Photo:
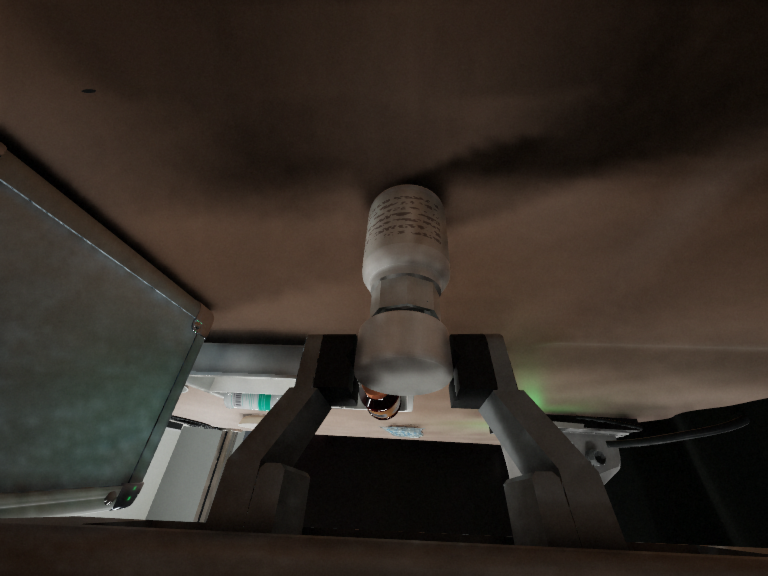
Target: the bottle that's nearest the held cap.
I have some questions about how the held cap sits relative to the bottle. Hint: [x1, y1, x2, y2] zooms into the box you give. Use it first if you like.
[310, 260, 470, 420]
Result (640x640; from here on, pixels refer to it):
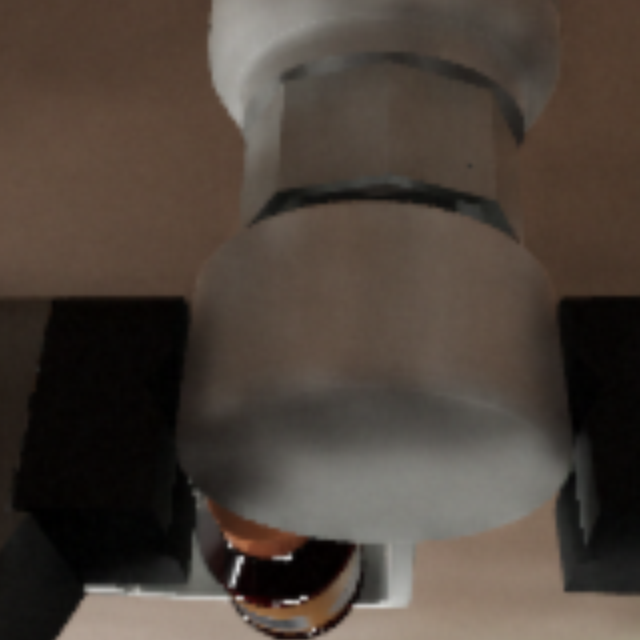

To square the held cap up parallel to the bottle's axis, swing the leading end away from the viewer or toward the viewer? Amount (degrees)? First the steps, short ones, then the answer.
If it were straight, the held cap would be seen about 67° from end-on
It's seen about 58° from end-on
Its back end leans 67 - 58 = 9° toward the viewer, so its leading end points away from the viewer
Answer: 9° toward

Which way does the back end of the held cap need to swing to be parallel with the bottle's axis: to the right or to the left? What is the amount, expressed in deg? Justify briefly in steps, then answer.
Leading end at (372, 307)
10 mm back along its center line: (371, 419)
If it were straight, that would be at (370, 427)
The difference has a component of 1.2 px to the right
At about 13.0 px/mm, that's 1.2 / 13.0 = 0.1 mm
Its back end leans asin(0.1 / 10) = 1° that way, so its leading end points to the left
Answer: 1° left
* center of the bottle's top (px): (380, 244)
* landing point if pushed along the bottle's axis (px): (373, 245)
